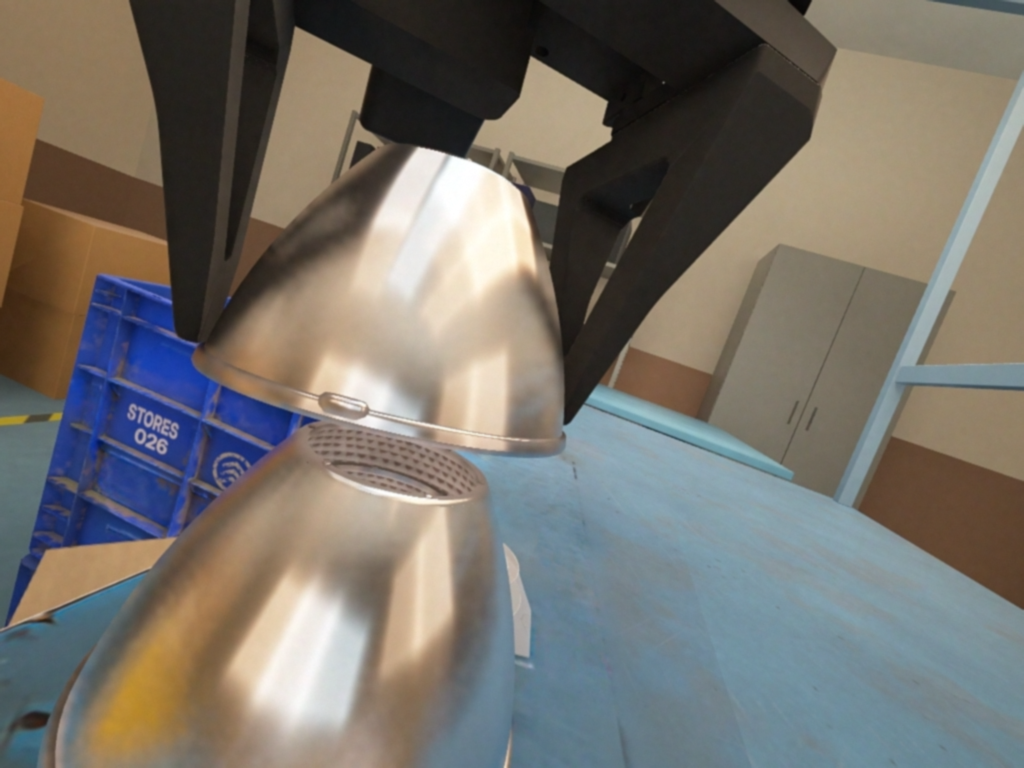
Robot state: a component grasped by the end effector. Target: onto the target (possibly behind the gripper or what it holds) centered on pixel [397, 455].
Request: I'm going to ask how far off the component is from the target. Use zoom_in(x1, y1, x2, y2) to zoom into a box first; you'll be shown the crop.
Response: zoom_in(0, 150, 550, 700)
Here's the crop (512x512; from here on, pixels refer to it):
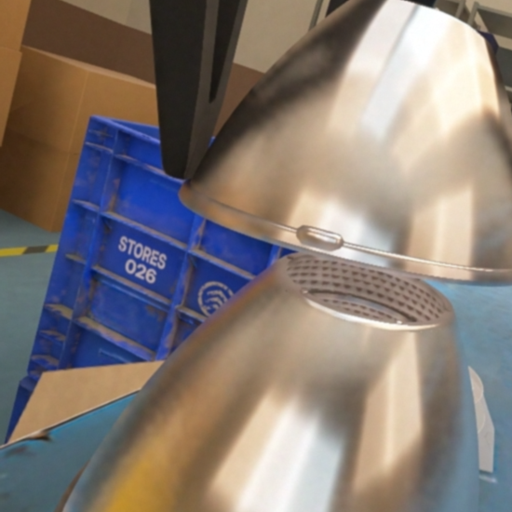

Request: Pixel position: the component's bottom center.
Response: [369, 232]

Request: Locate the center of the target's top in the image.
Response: [370, 284]

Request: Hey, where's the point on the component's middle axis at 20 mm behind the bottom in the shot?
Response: [392, 144]

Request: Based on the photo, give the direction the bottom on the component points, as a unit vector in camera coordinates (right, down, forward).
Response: [-0.27, 0.96, 0.05]

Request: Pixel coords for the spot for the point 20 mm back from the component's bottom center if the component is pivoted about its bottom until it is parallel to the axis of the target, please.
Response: [397, 146]

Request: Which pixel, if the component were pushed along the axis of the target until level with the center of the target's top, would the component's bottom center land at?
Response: [363, 252]

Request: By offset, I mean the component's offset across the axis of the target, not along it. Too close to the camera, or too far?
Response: Too far.

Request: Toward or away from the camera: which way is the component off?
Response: Away from the camera

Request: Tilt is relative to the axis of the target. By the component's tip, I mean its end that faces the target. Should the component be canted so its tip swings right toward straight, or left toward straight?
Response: Left

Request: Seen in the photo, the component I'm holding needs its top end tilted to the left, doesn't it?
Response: No

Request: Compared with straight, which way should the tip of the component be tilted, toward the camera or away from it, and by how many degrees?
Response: Away from the camera, 4.0°
